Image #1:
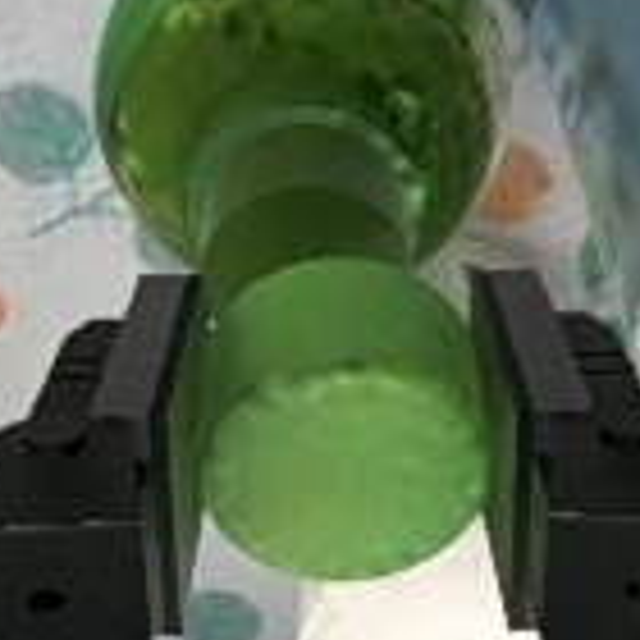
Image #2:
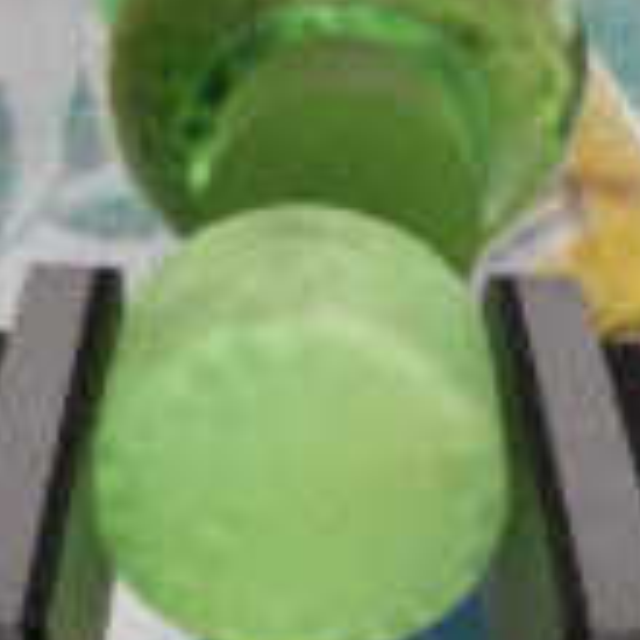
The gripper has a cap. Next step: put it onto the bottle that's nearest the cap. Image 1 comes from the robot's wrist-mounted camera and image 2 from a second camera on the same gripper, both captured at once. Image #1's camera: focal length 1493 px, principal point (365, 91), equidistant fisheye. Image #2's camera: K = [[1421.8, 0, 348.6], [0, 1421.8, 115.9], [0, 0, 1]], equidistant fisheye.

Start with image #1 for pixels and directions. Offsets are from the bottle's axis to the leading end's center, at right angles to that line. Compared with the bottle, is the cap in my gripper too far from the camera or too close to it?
It's too close to the camera.

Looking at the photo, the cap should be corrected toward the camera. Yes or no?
No

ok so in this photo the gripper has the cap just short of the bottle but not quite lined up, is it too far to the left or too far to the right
too far to the right

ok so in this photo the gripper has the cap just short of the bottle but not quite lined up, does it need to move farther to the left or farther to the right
farther to the left

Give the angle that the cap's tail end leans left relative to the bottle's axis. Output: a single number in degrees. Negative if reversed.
-1

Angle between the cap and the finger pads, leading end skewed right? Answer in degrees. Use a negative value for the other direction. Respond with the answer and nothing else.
-2
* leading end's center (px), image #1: (338, 374)
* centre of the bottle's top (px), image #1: (306, 282)
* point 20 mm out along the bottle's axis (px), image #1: (309, 377)
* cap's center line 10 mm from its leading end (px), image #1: (342, 431)
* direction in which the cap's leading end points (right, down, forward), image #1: [-0.06, -0.42, 0.91]
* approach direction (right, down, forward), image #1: [-0.05, -0.41, 0.91]
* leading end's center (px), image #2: (303, 377)
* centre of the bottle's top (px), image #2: (342, 224)
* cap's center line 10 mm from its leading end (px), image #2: (300, 446)
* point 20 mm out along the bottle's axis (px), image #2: (345, 327)
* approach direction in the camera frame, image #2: [-0.01, -0.34, 0.94]
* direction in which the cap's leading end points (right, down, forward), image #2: [0.00, -0.33, 0.95]
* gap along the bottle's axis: 23.4 mm
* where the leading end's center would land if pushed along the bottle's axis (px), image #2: (307, 250)
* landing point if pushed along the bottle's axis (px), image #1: (332, 261)

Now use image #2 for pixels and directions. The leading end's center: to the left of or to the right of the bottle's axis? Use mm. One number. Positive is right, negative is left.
-3.2

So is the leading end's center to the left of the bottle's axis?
yes
